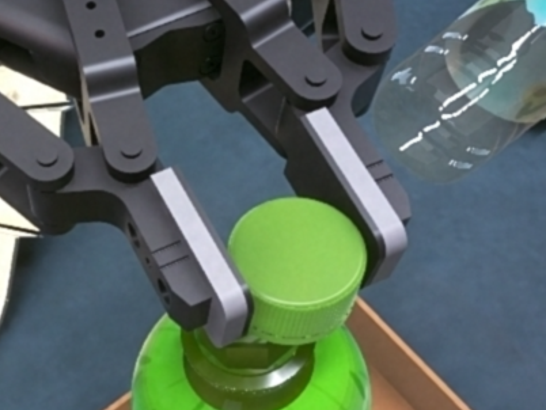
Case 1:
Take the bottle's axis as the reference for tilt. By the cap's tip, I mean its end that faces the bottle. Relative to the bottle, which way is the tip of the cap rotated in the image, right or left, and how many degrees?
Left, 5 degrees

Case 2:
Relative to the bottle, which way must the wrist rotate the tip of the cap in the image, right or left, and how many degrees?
Right, 5 degrees

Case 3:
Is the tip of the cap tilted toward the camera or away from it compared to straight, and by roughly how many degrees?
Toward the camera, 3°

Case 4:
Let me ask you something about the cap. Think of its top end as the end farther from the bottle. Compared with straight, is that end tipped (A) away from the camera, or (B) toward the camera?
A

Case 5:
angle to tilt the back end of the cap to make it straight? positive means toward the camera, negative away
+3°

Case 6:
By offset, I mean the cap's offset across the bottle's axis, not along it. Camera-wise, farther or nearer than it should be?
Farther

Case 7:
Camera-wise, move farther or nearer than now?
Nearer

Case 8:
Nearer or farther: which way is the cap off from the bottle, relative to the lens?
Farther

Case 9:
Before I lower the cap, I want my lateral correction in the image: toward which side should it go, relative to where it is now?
The left.

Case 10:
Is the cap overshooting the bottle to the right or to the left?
right
